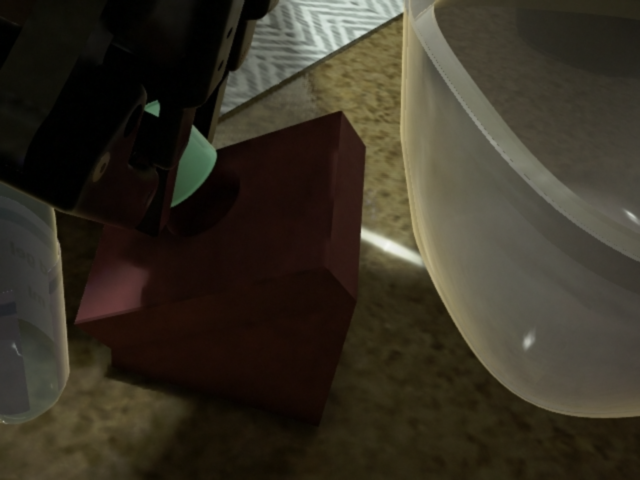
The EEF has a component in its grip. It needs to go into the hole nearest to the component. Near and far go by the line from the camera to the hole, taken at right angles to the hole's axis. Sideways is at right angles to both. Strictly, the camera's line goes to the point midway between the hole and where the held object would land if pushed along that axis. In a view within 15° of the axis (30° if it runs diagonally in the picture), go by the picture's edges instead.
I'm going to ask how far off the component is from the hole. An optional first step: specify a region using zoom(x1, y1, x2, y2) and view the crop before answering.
zoom(100, 120, 280, 300)
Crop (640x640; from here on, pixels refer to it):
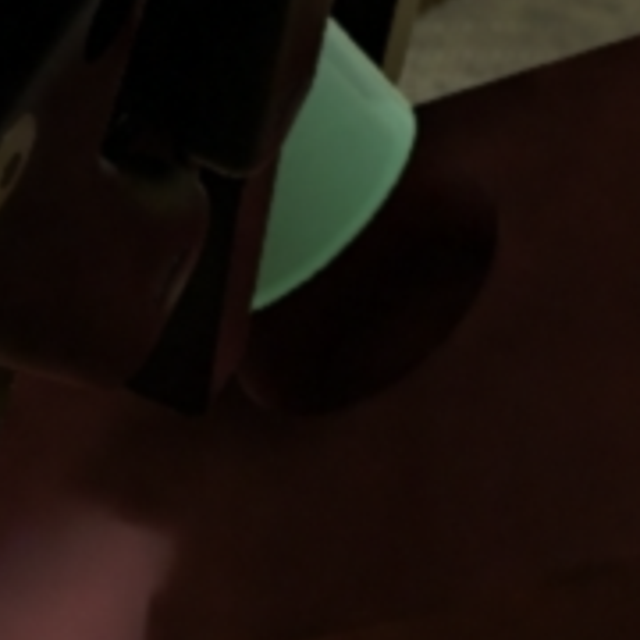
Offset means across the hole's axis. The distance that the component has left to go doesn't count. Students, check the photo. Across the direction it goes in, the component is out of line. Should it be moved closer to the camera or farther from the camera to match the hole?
Closer
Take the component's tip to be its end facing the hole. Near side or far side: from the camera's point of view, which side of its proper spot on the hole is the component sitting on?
Far side
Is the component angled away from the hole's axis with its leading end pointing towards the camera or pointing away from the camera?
Towards
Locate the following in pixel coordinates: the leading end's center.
[302, 208]
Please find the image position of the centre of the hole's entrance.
[362, 281]
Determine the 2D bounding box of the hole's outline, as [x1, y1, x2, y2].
[231, 154, 498, 415]
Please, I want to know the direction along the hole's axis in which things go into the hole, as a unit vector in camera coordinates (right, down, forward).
[0.46, 0.54, 0.70]
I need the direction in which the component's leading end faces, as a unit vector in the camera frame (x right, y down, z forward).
[0.57, 0.63, 0.53]
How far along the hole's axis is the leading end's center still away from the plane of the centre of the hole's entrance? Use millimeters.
7.0 mm
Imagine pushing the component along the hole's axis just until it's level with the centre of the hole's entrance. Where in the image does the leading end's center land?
[352, 259]
